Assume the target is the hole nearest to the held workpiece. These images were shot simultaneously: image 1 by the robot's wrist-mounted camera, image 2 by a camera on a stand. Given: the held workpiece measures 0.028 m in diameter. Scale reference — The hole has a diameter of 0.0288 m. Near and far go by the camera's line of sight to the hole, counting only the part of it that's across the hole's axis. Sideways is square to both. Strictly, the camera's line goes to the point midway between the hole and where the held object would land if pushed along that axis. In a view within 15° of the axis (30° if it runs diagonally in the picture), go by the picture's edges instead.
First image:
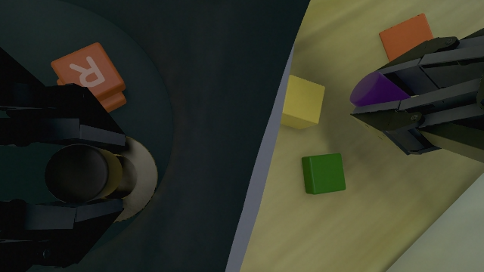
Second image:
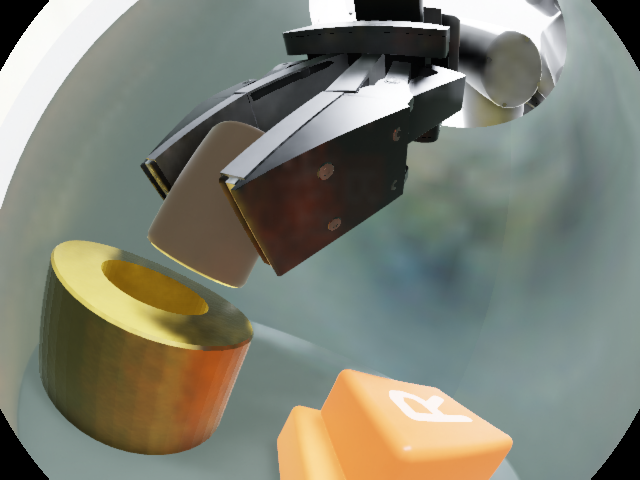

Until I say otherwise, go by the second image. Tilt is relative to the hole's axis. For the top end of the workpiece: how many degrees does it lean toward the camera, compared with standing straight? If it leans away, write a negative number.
-2.8°

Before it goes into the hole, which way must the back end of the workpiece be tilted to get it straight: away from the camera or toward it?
The back end must be tilted 2.8° toward the camera.

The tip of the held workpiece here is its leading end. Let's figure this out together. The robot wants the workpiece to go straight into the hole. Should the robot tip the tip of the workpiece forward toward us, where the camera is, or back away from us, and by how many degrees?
Back away from us, 2.8 degrees.

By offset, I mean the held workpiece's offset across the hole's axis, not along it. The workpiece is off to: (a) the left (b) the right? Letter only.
b

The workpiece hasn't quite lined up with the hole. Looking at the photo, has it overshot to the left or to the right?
It has overshot to the right.

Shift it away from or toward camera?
Toward

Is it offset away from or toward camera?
Away

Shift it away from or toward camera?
Toward

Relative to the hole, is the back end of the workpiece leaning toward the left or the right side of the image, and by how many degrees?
Toward the right side, 4.1 degrees

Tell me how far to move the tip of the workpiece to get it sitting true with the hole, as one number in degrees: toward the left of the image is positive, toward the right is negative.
-4.1°

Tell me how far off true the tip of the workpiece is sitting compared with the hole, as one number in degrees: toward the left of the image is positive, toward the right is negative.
4.1°
